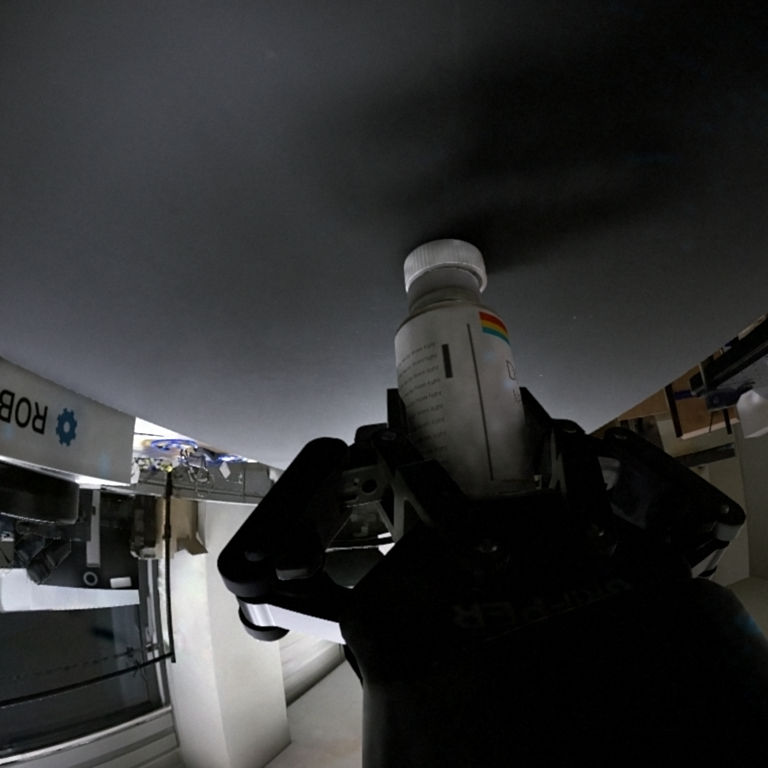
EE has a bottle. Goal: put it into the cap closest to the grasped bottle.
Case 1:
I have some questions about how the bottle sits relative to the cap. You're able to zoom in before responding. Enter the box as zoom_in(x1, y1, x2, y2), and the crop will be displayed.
zoom_in(300, 270, 670, 640)
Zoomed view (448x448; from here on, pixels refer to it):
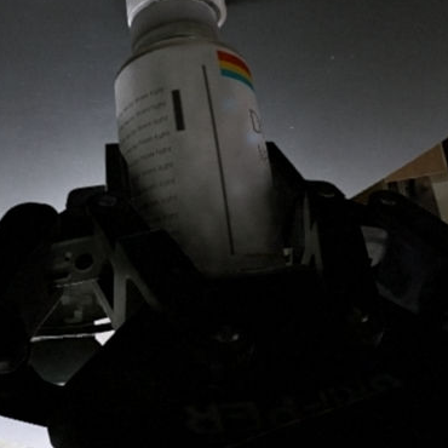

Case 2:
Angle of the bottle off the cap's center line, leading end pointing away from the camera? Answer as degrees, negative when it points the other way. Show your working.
If it were straight, the bottle would be seen about 59° from end-on
It's seen about 53° from end-on
Its back end leans 59 - 53 = 6° toward the camera, so its leading end points away from the camera
Answer: 6

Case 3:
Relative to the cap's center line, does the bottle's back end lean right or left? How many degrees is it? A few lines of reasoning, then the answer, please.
Leading end at (173, 26)
50 mm back along its center line: (191, 141)
If it were straight, that would be at (189, 146)
The difference has a component of 2.8 px right
At about 2.83 px/mm, that's 2.8 / 2.83 = 1.0 mm
Its back end leans asin(1.0 / 50) = 1° that way, so its leading end points left
Answer: 1 degree right

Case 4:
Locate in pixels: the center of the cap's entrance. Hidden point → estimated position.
(177, 20)

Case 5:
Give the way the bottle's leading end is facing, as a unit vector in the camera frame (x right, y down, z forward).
[-0.05, -0.91, 0.42]

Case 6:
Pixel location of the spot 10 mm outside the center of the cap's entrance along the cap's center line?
(181, 41)

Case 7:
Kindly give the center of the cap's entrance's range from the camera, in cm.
19.4 cm

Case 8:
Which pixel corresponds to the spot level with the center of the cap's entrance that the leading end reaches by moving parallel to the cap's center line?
(172, 20)

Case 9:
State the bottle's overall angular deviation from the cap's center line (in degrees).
6

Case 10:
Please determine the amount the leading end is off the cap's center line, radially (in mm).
2.1
